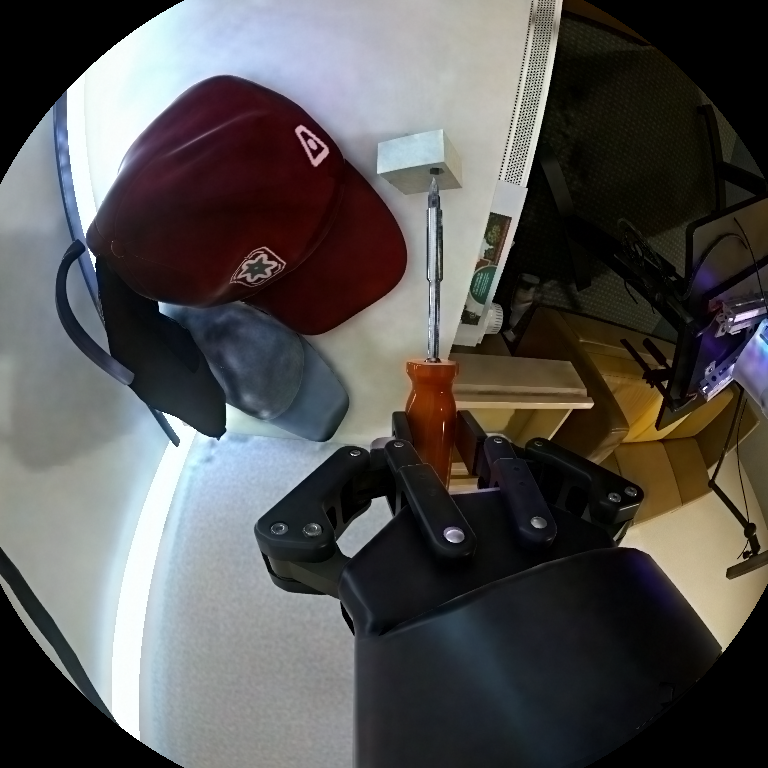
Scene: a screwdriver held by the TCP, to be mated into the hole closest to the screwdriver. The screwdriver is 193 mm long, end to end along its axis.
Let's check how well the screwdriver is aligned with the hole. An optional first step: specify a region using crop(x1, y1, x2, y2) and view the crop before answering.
crop(380, 140, 480, 240)
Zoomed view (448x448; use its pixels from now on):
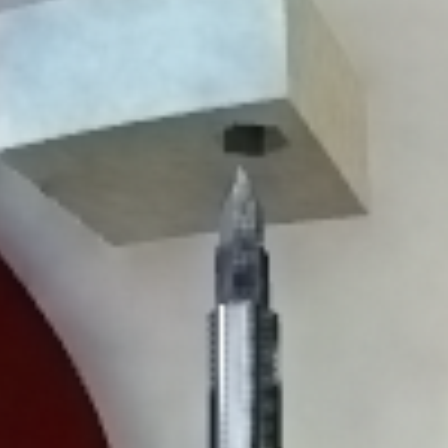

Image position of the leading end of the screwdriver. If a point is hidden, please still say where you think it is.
(239, 169)

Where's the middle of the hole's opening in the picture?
(250, 140)

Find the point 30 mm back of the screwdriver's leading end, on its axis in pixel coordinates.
(244, 377)

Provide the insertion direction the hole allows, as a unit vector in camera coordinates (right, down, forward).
[0.02, -0.98, -0.22]

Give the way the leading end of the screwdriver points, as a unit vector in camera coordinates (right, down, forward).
[0.01, -0.98, -0.21]

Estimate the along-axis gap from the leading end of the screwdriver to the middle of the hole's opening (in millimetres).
5.8 mm

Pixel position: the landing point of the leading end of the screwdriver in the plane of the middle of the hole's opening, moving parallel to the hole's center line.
(238, 132)

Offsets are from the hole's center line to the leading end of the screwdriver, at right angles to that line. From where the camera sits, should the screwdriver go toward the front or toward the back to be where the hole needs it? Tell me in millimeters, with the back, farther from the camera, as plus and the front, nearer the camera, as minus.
+2.1 mm
